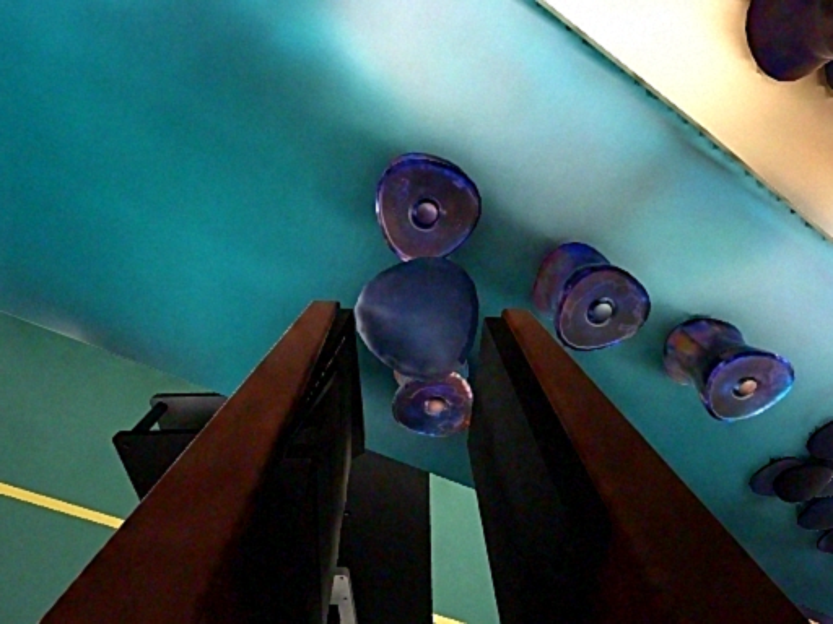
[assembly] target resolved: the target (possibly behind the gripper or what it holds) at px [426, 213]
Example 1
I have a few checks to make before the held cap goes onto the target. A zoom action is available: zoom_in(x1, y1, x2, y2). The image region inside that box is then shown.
zoom_in(270, 20, 590, 340)
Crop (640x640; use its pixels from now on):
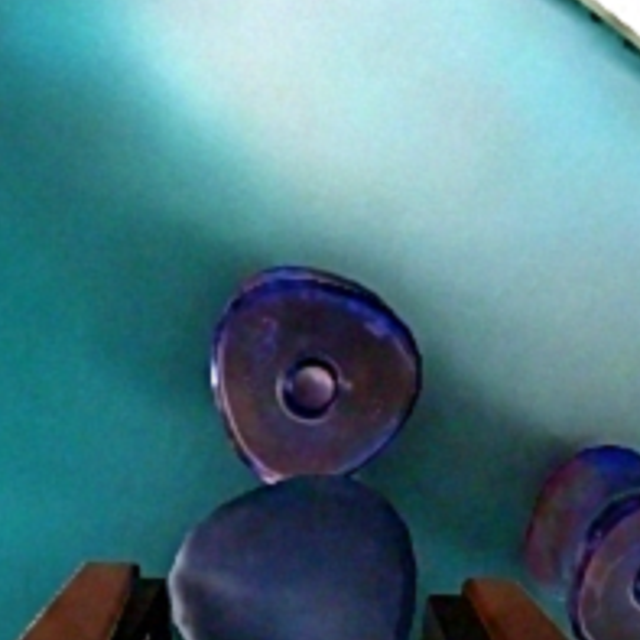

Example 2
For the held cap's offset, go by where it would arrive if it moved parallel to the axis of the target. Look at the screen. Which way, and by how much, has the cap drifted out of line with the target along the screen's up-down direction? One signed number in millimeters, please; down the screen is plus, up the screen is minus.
+11.2 mm

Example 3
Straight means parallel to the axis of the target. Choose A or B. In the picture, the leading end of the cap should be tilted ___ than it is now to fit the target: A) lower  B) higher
B

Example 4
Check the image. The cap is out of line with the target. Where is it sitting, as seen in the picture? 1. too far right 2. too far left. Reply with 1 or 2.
2

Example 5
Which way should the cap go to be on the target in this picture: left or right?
right

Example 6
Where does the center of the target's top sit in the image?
(311, 388)

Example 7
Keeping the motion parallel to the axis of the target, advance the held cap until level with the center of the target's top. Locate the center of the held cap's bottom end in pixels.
(296, 487)
